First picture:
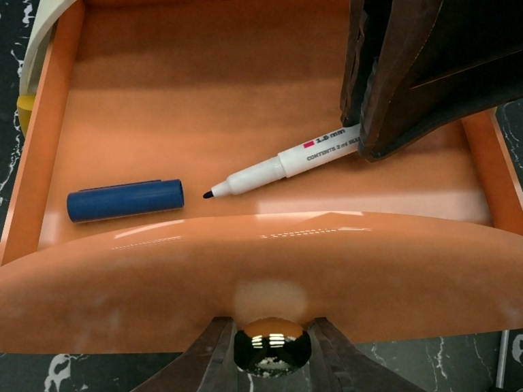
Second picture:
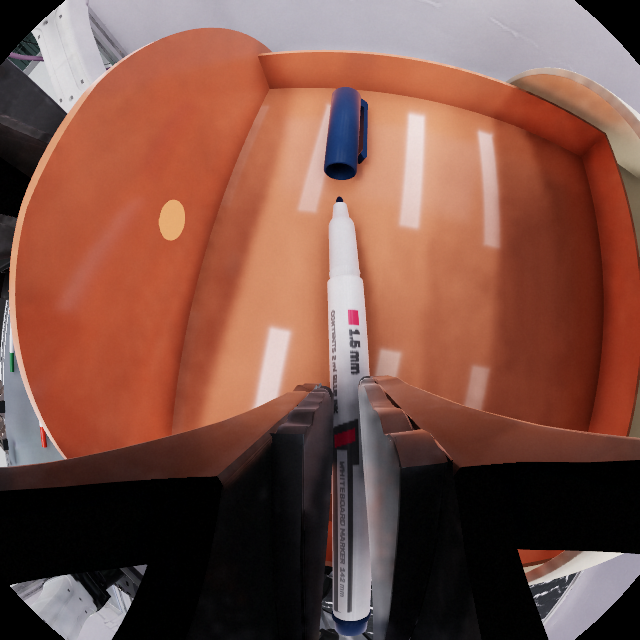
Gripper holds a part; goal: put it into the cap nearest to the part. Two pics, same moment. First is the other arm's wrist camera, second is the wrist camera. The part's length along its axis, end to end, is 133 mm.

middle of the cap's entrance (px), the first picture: (181, 193)
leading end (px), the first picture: (202, 197)
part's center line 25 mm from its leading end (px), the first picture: (263, 173)
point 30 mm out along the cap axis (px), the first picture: (261, 183)
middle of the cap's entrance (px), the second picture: (340, 171)
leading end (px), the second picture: (339, 196)
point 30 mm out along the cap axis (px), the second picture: (332, 255)
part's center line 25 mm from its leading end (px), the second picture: (343, 259)
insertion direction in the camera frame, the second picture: [0.10, -0.99, 0.09]
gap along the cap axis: 7.3 mm
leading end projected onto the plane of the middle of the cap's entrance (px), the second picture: (340, 179)
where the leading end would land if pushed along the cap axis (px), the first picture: (183, 199)
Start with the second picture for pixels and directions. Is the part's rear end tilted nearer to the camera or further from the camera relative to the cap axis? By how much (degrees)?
14° nearer
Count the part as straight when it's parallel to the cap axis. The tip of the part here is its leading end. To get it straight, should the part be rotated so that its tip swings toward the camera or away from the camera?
Toward the camera
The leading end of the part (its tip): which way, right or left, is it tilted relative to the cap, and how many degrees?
Left, 7°
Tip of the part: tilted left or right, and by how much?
Left by 7°
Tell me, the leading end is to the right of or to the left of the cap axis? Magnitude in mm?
0.5 mm right
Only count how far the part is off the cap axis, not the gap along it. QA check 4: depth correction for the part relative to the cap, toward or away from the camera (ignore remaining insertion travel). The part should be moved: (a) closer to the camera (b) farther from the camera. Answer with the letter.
a
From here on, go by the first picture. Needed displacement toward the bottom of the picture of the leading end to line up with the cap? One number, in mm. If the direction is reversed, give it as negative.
-2.5
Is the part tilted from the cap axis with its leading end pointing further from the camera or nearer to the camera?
further
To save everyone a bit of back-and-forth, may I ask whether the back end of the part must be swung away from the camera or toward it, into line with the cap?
Away
